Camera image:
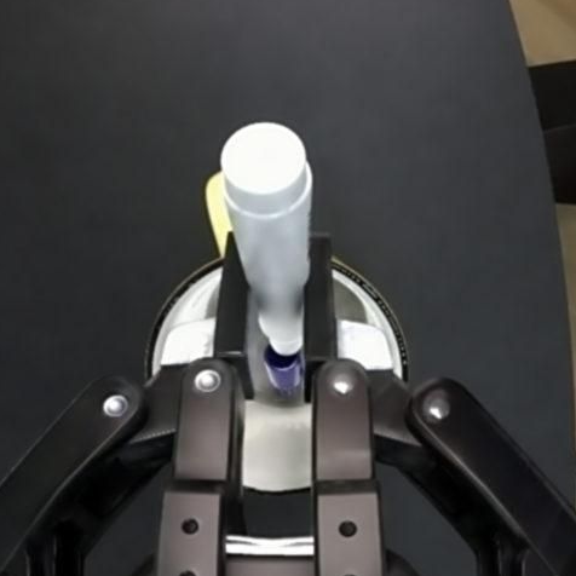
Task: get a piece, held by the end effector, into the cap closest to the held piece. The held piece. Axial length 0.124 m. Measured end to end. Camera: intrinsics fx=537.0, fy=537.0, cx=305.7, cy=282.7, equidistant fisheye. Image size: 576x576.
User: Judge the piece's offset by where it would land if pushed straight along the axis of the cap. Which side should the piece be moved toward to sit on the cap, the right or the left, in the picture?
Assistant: left
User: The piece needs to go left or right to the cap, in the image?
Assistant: Left
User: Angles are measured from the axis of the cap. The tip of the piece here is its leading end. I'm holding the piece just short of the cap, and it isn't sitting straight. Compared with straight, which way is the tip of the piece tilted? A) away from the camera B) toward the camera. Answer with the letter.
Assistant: A
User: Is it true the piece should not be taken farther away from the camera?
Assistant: No
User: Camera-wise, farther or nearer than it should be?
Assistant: Nearer
